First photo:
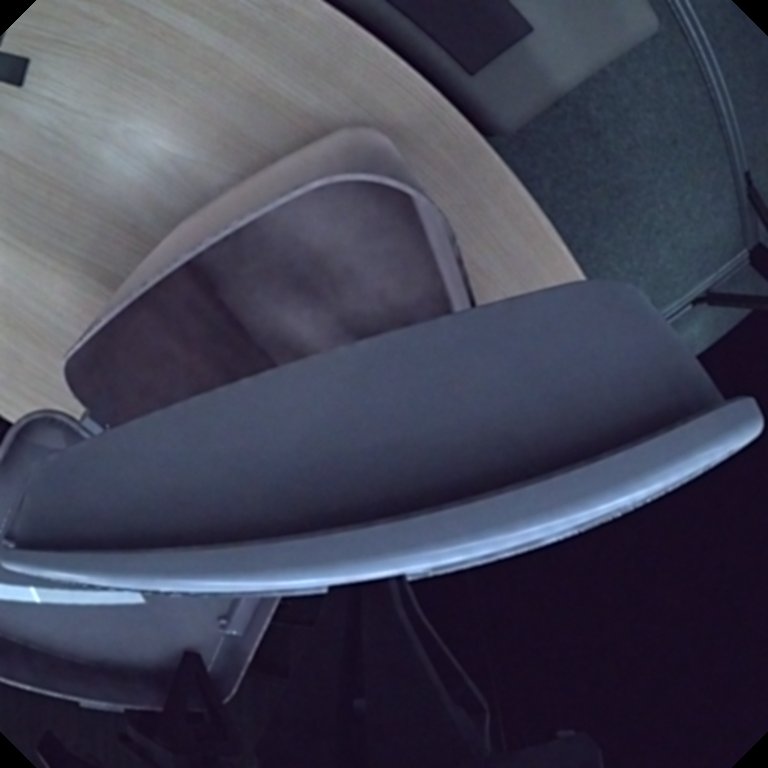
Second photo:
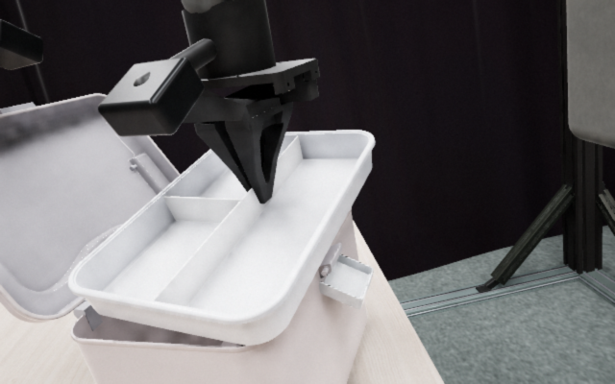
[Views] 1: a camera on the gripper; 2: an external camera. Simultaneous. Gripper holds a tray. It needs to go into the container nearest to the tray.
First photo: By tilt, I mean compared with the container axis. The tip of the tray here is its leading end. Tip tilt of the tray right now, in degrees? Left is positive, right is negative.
+7°
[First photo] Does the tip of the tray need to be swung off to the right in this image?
Yes.
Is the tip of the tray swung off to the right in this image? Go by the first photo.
No.
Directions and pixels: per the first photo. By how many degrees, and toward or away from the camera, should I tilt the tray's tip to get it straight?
9 degrees, away from the camera.
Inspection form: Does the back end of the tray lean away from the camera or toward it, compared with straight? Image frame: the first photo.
The back end leans 9° away from the camera.
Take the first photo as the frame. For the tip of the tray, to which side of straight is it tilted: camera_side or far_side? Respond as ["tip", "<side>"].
["tip", "camera_side"]
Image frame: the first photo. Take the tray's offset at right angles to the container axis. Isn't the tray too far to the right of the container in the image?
Yes
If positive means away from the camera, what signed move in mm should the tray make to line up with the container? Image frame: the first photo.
+9.2 mm
